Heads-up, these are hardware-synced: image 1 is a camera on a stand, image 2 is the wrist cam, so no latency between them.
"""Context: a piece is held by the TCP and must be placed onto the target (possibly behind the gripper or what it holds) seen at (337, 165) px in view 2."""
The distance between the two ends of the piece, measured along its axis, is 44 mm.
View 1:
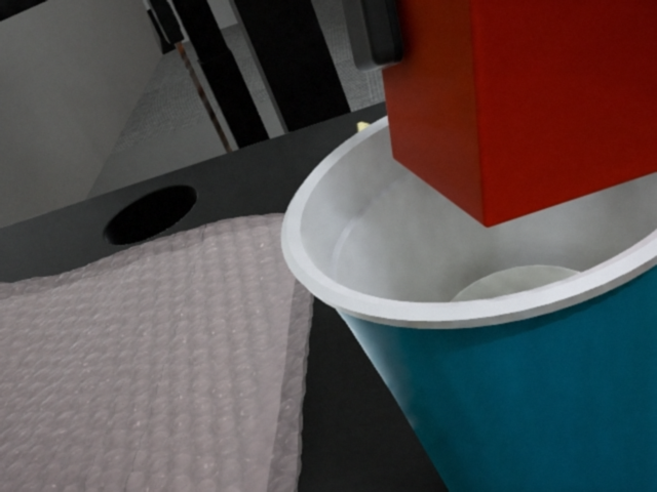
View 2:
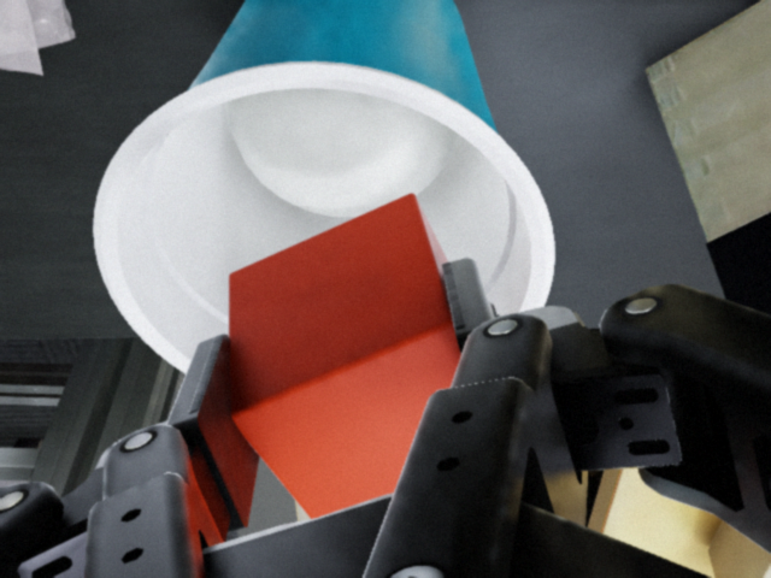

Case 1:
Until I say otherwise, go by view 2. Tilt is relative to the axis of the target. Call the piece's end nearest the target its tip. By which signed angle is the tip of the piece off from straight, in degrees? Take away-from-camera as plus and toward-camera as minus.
+6°

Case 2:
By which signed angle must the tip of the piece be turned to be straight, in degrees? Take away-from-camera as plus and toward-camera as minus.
-6°

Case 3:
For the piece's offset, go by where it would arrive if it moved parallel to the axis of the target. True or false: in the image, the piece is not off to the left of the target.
True

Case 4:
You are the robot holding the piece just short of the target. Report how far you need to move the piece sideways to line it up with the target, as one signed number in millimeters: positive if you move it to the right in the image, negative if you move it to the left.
-9.0 mm

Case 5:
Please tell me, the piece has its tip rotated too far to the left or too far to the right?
Too far to the left.

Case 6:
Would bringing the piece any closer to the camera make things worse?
No

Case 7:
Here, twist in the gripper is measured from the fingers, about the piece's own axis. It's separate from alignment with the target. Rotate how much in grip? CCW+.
-7°

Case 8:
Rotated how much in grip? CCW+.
+7°

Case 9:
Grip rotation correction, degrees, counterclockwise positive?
-7°
